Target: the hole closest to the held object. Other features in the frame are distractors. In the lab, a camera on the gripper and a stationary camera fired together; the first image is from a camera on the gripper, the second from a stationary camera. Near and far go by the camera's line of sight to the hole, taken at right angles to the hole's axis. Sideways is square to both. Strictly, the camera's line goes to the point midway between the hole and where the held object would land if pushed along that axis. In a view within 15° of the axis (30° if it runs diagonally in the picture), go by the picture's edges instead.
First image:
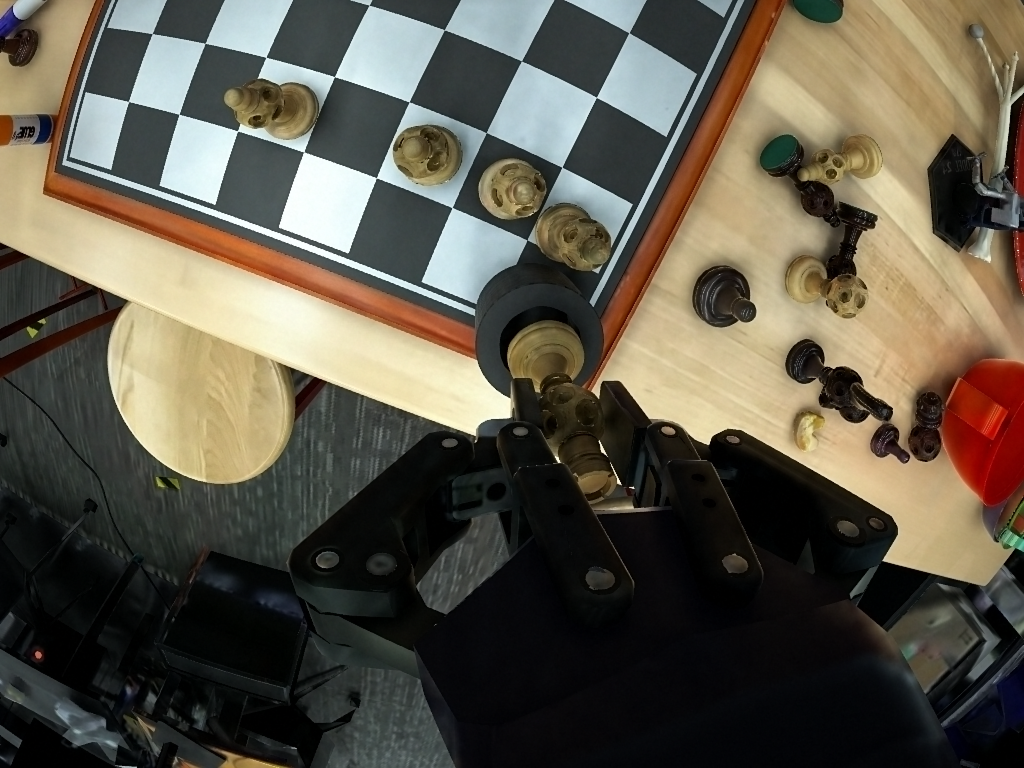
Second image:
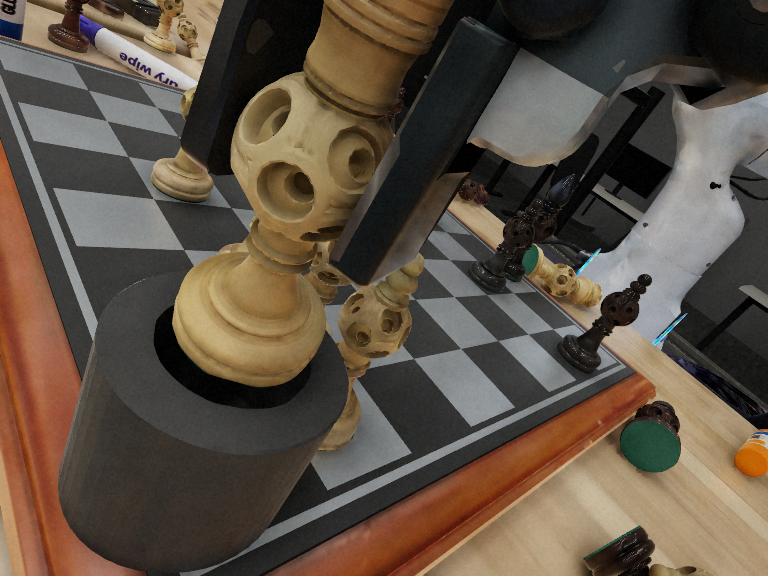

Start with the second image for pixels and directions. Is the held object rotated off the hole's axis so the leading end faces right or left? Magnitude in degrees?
Right, 1°

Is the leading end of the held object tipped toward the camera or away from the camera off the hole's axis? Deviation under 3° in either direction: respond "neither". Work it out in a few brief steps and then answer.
If it were straight, the held object would be seen about 52° from end-on
It's seen about 40° from end-on
Its rear end leans 52 - 40 = 12° toward the camera, so its leading end points away from the camera
Final answer: Away
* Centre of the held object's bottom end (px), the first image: (543, 351)
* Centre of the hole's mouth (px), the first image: (540, 346)
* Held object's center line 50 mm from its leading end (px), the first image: (573, 432)
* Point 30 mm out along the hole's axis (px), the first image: (551, 374)
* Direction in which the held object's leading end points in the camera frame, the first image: [-0.15, -0.59, 0.79]
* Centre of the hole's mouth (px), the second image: (238, 346)
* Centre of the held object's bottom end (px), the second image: (248, 327)
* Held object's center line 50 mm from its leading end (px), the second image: (331, 133)
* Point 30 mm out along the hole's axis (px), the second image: (287, 238)
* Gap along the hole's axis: 6.1 mm
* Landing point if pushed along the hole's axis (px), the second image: (239, 347)
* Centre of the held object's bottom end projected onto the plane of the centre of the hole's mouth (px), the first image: (541, 346)
